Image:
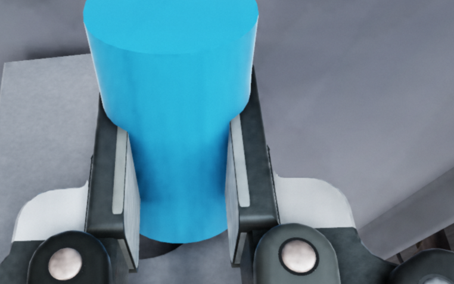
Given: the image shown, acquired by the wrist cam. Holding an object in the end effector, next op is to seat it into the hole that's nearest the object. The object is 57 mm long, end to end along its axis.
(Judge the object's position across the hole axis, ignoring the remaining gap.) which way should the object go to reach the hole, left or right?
left

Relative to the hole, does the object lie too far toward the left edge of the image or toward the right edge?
It lies too far toward the right edge.

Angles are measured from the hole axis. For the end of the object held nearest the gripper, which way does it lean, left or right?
right

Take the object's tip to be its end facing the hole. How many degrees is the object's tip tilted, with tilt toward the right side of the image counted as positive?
-2°

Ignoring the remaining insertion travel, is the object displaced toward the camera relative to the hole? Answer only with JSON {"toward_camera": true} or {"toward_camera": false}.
{"toward_camera": true}

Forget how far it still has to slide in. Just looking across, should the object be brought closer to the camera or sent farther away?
farther away

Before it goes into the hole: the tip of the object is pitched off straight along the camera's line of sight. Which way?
Toward the lens

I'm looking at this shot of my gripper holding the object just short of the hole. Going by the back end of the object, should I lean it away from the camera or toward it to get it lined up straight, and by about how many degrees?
Toward the camera, 4°

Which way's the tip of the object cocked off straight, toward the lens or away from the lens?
Toward
